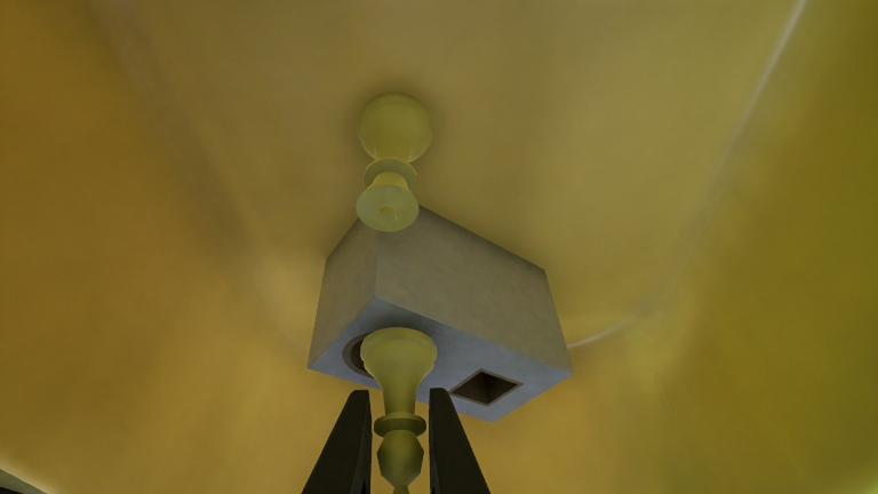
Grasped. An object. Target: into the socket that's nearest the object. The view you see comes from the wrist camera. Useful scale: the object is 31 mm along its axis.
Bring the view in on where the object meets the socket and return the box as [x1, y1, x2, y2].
[250, 224, 520, 494]
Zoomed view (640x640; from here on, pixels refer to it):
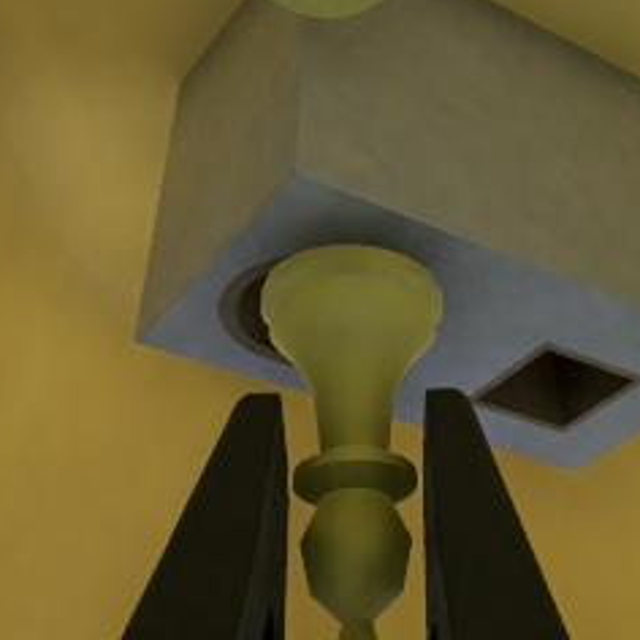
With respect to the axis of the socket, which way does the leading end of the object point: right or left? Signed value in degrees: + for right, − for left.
0
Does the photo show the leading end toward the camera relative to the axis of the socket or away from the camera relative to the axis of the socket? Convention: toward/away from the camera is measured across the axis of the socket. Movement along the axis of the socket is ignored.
toward
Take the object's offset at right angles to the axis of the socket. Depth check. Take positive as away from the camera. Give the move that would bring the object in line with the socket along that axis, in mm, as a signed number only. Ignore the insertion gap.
+8
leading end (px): (352, 293)
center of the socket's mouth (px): (330, 315)
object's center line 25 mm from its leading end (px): (348, 573)
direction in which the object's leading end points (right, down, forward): [-0.05, -0.71, 0.71]
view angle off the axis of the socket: 58°
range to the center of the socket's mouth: 11.2 cm
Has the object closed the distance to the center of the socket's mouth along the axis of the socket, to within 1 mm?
no
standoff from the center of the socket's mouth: 3 mm
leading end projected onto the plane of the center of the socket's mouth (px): (353, 268)
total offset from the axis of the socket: 8 mm
